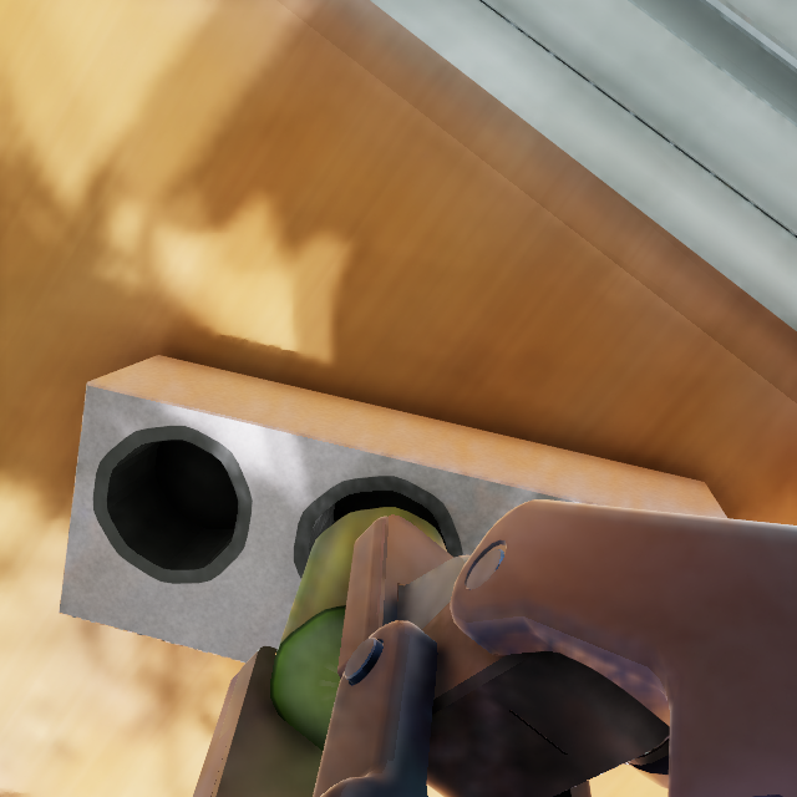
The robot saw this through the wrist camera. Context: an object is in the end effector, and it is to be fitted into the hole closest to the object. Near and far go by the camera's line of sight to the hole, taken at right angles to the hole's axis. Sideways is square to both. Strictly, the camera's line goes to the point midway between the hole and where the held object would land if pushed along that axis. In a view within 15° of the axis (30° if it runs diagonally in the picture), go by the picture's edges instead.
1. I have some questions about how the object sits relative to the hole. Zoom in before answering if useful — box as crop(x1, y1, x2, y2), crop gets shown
crop(280, 410, 570, 700)
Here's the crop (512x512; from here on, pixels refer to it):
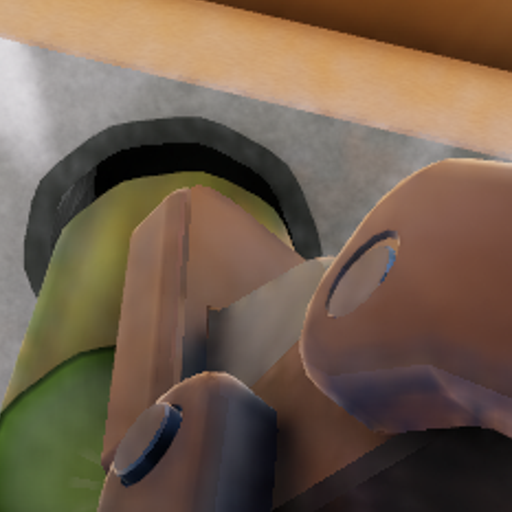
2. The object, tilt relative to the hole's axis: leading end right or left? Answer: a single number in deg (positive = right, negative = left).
-6
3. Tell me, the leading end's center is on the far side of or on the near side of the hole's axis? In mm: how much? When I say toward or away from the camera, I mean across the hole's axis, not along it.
near side, 0.7 mm
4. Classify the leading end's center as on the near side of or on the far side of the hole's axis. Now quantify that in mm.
near side, 0.7 mm
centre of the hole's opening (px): (173,259)
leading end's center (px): (177,291)
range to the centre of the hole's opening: 17.7 cm
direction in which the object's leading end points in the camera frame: [0.03, -0.22, 0.98]
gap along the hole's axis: 8.8 mm
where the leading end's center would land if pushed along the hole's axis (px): (190,260)
